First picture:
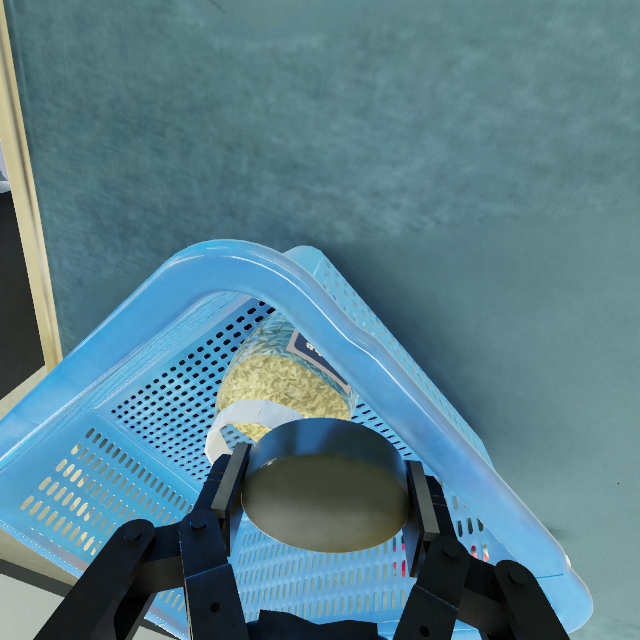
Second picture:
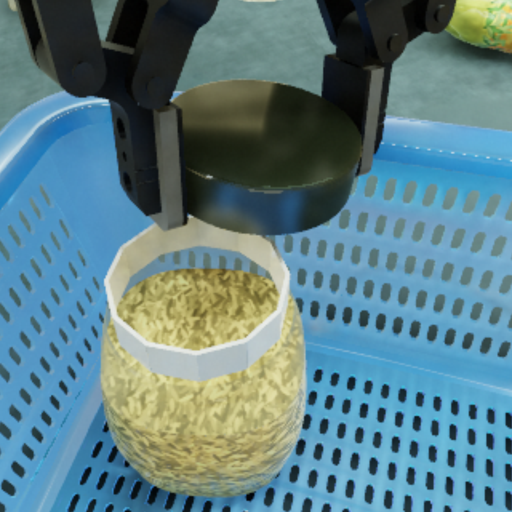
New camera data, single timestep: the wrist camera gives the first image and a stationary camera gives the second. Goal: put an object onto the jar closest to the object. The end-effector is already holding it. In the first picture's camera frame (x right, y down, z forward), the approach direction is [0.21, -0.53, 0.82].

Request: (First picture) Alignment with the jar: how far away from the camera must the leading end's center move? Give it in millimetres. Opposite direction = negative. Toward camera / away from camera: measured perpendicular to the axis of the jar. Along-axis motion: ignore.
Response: +27
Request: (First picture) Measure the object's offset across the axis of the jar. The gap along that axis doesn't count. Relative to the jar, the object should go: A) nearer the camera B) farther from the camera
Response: B
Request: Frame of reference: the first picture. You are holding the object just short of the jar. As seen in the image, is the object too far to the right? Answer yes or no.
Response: Yes
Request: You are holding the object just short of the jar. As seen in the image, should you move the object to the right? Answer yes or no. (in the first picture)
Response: No
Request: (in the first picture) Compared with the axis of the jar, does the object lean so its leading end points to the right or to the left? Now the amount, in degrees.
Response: Left, 7.5 deg
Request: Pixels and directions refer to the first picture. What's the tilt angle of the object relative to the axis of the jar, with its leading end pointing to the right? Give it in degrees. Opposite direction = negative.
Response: -7.5
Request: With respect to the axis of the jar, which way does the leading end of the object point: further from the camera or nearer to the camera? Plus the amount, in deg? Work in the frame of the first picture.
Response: Further, 1.9 deg
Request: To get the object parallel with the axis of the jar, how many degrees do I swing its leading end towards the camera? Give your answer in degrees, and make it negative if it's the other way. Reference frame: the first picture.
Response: +1.9
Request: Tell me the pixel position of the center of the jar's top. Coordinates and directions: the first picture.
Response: (259, 462)
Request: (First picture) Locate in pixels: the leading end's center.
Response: (326, 470)
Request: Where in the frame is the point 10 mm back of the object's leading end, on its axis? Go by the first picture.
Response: (325, 492)
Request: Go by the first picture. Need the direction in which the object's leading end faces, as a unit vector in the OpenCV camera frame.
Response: [0.08, -0.54, 0.84]
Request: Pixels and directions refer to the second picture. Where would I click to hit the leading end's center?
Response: (254, 174)
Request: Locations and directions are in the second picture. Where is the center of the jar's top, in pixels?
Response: (196, 277)
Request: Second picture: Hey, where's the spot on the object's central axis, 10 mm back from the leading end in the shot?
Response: (258, 148)
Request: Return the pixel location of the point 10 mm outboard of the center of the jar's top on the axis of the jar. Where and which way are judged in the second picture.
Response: (194, 255)
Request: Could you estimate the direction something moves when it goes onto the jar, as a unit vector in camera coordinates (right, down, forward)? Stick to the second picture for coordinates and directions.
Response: [0.03, 0.64, 0.76]
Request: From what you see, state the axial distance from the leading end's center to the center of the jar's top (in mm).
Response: 11 mm
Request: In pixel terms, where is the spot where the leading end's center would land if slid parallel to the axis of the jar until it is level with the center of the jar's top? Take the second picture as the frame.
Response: (254, 199)
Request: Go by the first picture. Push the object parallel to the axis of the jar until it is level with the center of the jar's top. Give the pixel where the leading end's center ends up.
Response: (331, 448)
